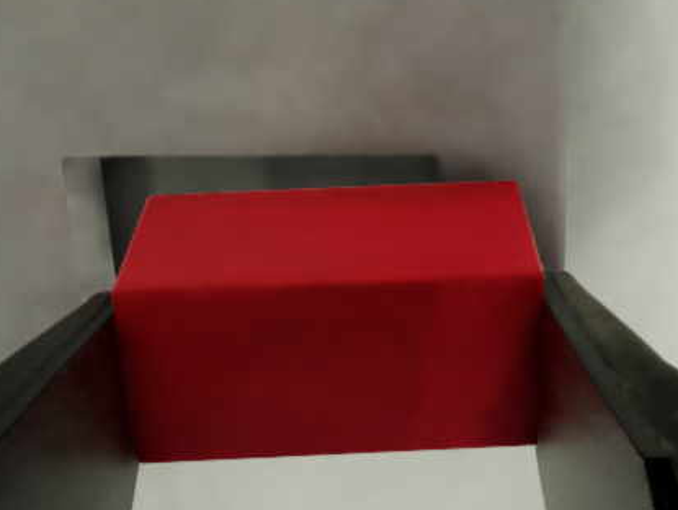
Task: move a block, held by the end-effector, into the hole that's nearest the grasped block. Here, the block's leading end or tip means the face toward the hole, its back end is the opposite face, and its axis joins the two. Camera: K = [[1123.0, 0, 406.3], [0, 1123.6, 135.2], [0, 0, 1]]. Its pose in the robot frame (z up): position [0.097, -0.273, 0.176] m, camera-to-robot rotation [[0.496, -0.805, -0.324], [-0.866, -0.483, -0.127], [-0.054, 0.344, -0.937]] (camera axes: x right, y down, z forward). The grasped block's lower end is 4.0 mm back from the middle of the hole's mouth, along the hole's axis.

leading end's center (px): (337, 265)
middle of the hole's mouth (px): (255, 245)
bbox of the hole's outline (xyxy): [60, 153, 442, 331]
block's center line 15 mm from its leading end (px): (335, 324)
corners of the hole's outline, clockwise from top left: (60, 156), (438, 153), (442, 331), (85, 331)
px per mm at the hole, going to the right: 7.0
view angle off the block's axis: 30 degrees
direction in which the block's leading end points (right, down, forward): [-0.04, -0.40, 0.92]
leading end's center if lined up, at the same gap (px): (249, 258)
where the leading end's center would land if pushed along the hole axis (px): (341, 252)
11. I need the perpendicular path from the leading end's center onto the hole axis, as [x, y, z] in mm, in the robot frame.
[-5.5, 11.1, 0.0]
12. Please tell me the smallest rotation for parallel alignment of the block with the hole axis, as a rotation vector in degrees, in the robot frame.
[-6, 0, 0]
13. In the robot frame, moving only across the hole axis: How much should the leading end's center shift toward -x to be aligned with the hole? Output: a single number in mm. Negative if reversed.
5.5
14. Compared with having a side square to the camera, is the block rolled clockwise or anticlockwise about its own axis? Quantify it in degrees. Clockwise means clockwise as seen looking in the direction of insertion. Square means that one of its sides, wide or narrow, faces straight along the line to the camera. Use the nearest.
5 degrees anticlockwise
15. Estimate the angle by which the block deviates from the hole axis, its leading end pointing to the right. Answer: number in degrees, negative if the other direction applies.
-6
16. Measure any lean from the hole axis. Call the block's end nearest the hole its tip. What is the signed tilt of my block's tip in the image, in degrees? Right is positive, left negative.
-6°
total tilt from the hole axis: 6 degrees
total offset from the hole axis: 12.4 mm
